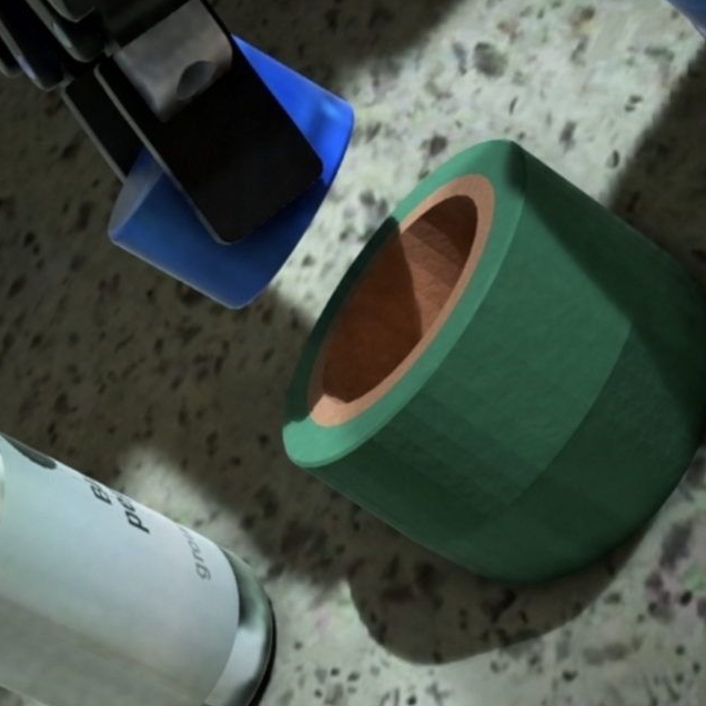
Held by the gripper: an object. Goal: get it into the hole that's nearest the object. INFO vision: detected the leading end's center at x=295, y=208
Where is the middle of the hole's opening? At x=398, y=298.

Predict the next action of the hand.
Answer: Swing the object's rear end 5° toward the top of the picture and 5° toward the viewer, pivoting on its leading end. Move the object 3 mm toward the bottom of the picture and 16 mm toward the viewer. Then push it straight in.
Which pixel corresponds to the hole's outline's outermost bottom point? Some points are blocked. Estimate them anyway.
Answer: x=328, y=401
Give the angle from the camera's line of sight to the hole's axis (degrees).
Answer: 71°
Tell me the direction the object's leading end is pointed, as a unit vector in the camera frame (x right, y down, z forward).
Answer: [0.85, 0.48, 0.23]
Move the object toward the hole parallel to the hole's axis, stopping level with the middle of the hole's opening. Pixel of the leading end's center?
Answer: x=383, y=269
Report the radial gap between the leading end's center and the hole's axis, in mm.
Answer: 16 mm
